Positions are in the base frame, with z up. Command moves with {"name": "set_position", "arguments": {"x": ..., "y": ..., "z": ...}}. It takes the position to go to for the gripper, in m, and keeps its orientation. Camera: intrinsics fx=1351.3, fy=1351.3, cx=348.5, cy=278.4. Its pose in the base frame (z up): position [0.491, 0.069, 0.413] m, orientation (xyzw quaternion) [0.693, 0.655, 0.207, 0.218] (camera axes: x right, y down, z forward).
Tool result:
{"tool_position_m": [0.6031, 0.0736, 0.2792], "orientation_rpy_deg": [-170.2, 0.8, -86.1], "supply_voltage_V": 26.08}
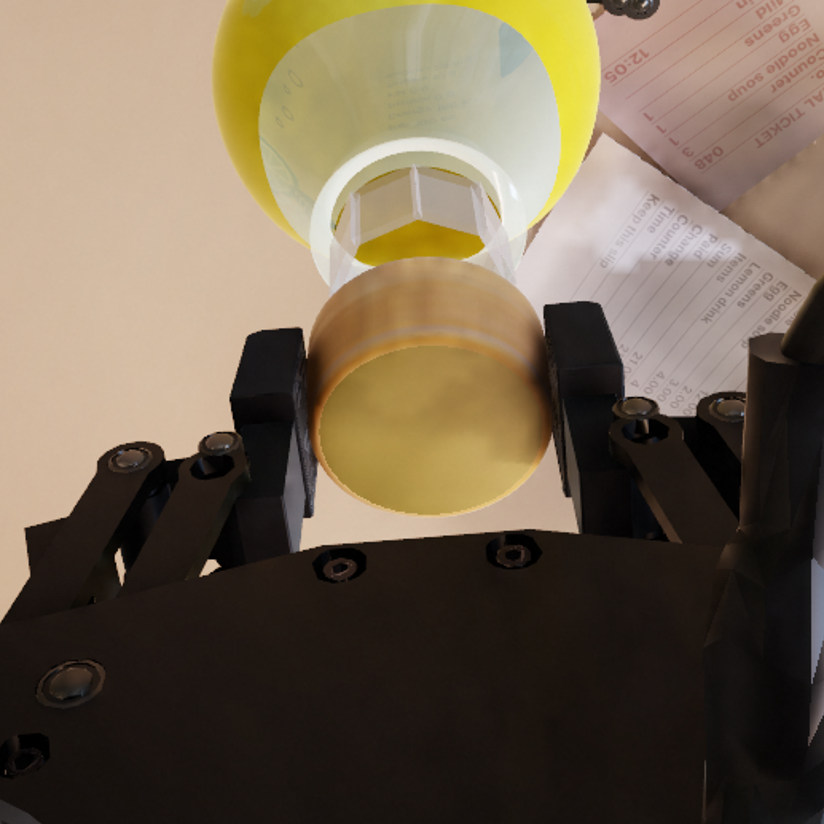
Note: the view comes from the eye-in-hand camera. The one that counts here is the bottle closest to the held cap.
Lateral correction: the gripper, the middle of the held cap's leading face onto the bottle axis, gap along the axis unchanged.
{"name": "set_position", "arguments": {"x": 0.6012, "y": 0.0736, "z": 0.2792}}

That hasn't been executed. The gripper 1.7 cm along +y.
{"name": "set_position", "arguments": {"x": 0.6031, "y": 0.0906, "z": 0.2792}}
